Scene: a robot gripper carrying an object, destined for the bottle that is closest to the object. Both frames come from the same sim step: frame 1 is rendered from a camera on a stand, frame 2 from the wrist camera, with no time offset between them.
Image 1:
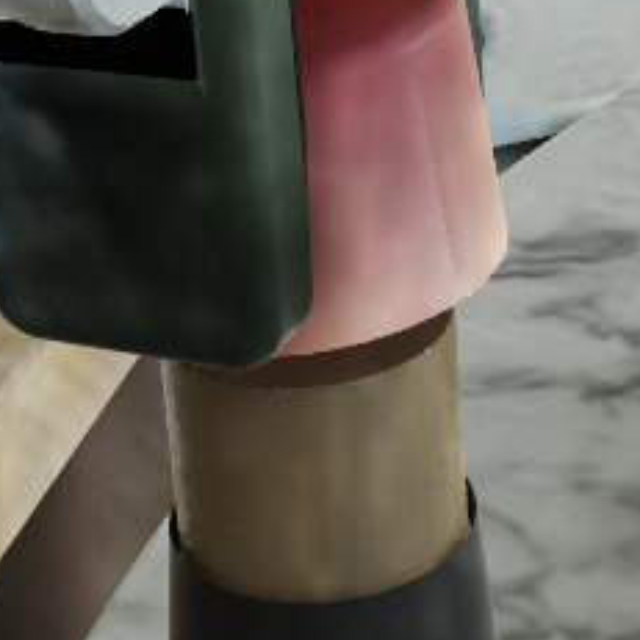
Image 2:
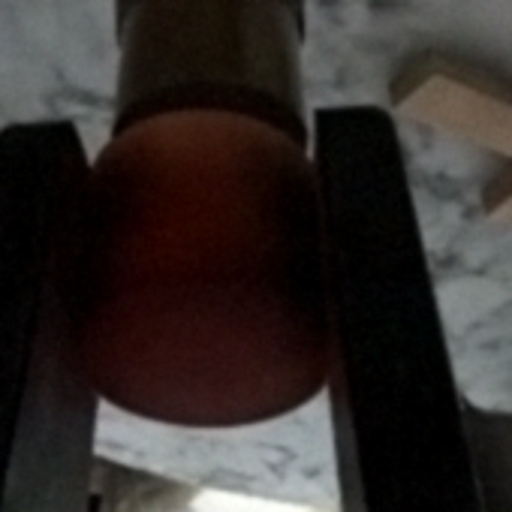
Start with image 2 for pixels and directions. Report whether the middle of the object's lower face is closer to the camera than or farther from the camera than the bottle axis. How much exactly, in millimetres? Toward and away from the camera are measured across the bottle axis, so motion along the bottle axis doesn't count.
farther, 3 mm
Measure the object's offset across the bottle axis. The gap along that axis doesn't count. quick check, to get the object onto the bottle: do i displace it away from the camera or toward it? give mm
toward the camera, 3 mm
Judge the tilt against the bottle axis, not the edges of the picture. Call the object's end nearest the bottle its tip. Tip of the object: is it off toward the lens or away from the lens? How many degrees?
Away from the lens, 9°
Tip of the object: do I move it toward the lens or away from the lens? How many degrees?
Toward the lens, 9°
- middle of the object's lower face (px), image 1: [333, 270]
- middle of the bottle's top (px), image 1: [306, 311]
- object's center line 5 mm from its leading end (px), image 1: [317, 205]
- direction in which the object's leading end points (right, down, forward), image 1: [0.20, 0.92, 0.35]
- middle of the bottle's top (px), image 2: [209, 149]
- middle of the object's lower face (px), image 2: [202, 198]
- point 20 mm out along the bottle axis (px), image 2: [208, 323]
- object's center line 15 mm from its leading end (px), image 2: [197, 317]
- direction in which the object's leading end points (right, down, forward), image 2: [0.07, -0.65, 0.76]
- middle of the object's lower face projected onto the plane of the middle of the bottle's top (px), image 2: [202, 166]
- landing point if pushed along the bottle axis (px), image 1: [337, 324]
